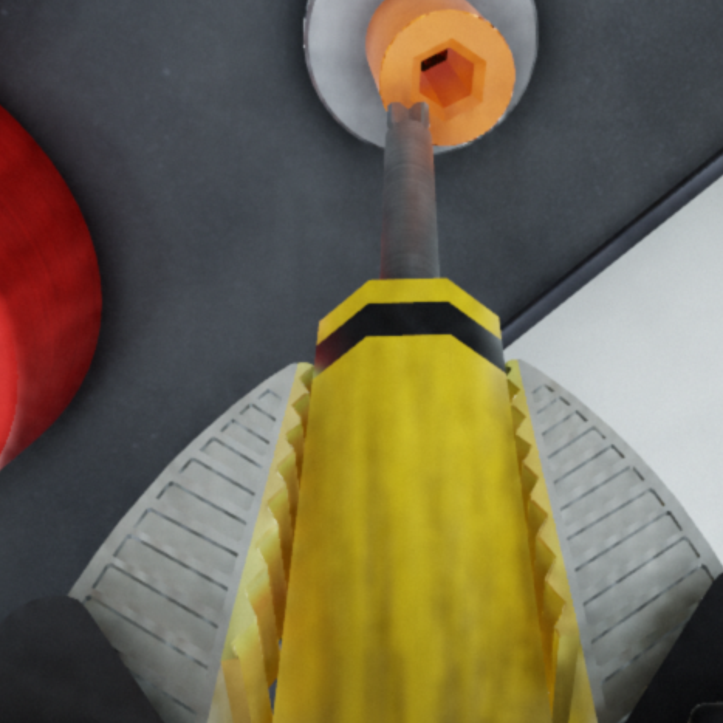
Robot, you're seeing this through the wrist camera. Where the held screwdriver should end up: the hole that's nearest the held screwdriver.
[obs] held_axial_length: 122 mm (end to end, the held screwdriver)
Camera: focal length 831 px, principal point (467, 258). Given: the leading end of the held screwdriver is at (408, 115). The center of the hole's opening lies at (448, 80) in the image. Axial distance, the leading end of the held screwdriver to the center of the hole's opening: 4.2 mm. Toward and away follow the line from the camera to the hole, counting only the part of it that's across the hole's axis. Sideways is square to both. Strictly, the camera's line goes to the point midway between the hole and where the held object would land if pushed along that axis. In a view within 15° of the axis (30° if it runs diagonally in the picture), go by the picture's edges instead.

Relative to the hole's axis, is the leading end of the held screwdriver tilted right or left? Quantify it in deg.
Right, 12°

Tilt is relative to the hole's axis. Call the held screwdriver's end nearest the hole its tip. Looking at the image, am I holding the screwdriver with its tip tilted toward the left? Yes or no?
No

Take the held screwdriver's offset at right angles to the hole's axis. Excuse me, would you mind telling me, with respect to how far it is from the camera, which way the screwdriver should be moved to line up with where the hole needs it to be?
Nearer the camera

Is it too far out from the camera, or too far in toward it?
Too far out from the camera, 0.9 mm.

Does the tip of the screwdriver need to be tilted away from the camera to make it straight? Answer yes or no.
yes

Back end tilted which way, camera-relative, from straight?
Away from the camera.
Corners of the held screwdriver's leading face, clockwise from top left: (388, 98), (427, 97), (427, 131), (390, 132)
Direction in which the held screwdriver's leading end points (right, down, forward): [-0.06, -0.62, 0.78]
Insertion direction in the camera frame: [-0.19, -0.45, 0.87]
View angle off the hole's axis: 18°
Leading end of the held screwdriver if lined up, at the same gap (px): (451, 86)
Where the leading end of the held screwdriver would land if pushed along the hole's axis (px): (405, 109)
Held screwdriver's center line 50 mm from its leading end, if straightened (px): (453, 218)
